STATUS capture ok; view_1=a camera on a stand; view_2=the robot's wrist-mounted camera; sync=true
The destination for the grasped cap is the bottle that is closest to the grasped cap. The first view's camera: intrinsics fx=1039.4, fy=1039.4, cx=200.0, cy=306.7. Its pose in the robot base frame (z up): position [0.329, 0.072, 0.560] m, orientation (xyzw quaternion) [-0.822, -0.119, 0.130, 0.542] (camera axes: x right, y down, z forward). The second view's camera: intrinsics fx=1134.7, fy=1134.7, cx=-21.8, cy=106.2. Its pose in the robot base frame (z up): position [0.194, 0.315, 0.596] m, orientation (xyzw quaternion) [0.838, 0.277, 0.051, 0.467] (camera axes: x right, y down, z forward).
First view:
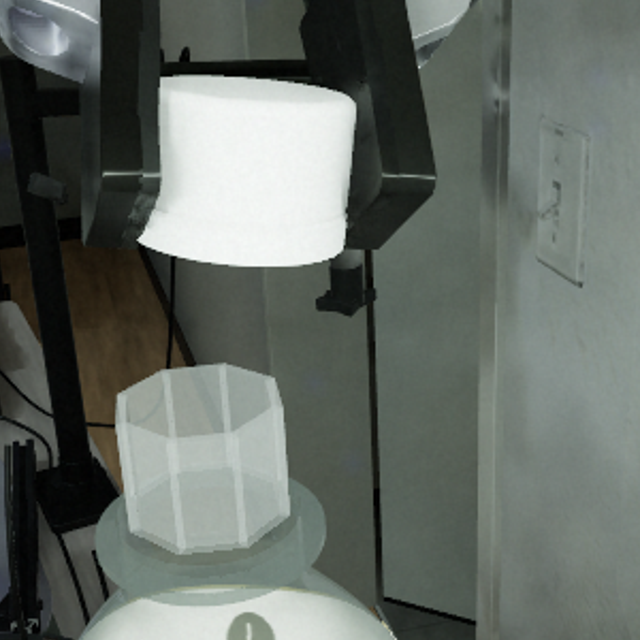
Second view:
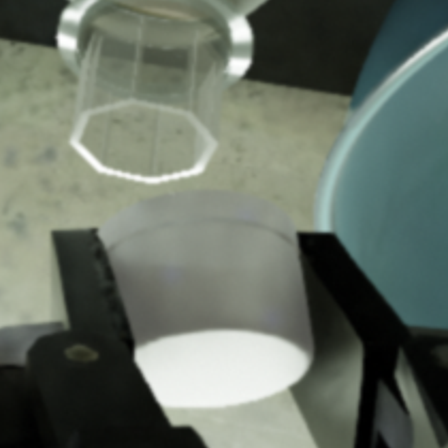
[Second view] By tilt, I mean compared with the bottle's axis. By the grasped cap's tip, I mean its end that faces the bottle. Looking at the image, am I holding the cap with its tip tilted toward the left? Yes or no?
Yes
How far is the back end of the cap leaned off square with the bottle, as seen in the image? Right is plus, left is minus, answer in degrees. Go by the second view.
10°
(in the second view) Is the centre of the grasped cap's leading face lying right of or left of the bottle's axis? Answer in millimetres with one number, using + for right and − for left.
9.0
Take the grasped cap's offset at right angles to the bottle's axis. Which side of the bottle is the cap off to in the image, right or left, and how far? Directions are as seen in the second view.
Right, 9.0 mm
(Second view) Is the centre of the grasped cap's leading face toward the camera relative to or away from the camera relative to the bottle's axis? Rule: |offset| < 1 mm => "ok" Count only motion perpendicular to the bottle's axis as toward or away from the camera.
Toward
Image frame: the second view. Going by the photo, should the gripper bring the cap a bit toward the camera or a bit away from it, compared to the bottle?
A bit away from the camera, 5.8 mm.
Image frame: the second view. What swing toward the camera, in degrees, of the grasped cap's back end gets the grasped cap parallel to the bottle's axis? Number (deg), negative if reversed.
-1
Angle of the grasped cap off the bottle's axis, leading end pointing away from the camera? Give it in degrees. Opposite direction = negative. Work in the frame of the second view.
1
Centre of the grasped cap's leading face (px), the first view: x=235, y=236
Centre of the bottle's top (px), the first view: x=196, y=400
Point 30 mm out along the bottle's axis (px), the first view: x=176, y=187
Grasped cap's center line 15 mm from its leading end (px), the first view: x=245, y=126
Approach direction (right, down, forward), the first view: [0.08, 0.92, 0.38]
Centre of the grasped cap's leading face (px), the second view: x=193, y=242
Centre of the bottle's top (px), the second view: x=142, y=143
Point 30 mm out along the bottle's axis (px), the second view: x=123, y=313
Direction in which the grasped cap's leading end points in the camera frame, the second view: [0.01, -0.80, 0.60]
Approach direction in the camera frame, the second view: [0.17, -0.81, 0.56]
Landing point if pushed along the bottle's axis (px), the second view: x=201, y=128
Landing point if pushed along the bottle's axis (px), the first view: x=245, y=370
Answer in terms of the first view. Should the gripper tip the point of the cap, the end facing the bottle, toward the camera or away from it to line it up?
Away from it
